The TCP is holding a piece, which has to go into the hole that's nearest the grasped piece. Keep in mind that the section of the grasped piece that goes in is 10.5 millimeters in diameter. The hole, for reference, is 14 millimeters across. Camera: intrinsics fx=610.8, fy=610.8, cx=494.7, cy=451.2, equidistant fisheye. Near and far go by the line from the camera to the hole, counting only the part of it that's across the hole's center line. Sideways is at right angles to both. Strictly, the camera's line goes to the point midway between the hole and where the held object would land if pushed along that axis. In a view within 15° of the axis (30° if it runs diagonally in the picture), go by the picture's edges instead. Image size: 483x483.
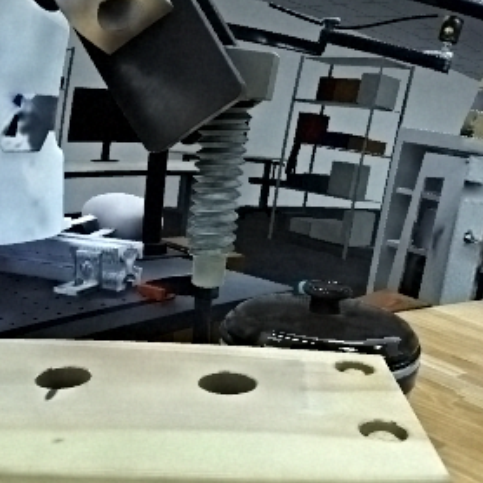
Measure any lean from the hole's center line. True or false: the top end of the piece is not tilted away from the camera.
True
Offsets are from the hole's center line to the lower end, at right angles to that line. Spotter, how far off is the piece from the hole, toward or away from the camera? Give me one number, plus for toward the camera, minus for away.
-3.3 mm
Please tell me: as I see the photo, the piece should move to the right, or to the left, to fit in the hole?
To the right
